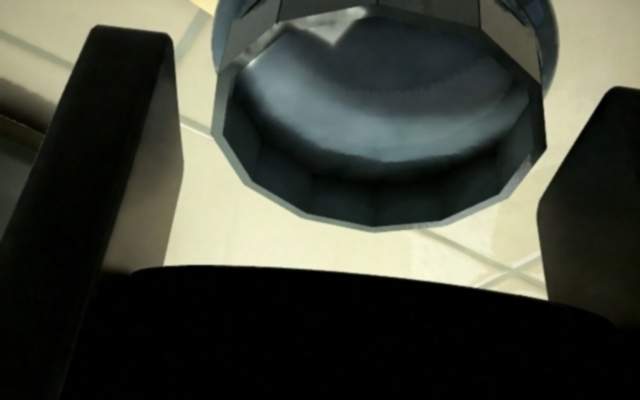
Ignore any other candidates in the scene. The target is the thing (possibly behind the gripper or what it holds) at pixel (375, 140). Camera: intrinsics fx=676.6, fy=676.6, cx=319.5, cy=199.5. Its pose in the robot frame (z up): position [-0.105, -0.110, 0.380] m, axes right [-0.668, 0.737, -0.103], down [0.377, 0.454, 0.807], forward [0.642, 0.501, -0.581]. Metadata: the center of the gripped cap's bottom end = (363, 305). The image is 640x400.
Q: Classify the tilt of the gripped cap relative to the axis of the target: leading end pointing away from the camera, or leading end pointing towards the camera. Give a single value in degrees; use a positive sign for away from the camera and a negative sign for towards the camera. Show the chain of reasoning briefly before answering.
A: If it were straight, the gripped cap would be seen about 63° from end-on
It's seen about 85° from end-on
Its rear end leans 85 - 63 = 22° away from the camera, so its leading end points towards the camera
Answer: -22
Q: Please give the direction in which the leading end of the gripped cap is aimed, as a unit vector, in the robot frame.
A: [-0.28, -0.24, -0.93]
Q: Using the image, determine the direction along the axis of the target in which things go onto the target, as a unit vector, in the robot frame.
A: [0.00, 0.00, -1.00]
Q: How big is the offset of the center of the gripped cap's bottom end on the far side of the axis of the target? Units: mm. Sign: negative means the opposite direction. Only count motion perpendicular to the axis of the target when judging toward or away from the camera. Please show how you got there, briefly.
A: Leading end at (363, 305), target at (375, 140)
Gap along the axis ≈ 21.3 mm
Pushed straight on, it lands at (376, 137)
Its miss has a component of 3.0 px towards the camera
Scale that way ≈ 5.77 px/mm
Offset = 3.0 / 5.77 = 0.5 mm
Answer: -0.5
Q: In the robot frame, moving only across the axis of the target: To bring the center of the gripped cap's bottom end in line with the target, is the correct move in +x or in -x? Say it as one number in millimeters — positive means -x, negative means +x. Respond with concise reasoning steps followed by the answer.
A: Move right ≈ -0.1 mm, along [-0.69, 0.73, 0.00]
Move away from the camera ≈ 0.5 mm, along [0.73, 0.69, 0.00]
x: -0.1 × -0.69 + 0.5 × 0.73 = 0.4 mm
Answer: -0.4
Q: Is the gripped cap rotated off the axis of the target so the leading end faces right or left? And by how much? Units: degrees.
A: Right, 1°
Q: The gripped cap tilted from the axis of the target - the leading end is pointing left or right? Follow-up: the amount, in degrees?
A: Right, 1°
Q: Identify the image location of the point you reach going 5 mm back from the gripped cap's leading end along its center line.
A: (359, 359)
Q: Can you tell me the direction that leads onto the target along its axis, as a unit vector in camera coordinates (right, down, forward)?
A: [0.10, -0.81, 0.58]
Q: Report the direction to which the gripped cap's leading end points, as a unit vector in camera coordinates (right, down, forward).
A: [0.11, -0.96, 0.24]
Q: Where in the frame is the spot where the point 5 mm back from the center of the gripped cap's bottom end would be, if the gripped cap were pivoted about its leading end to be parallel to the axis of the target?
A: (360, 354)
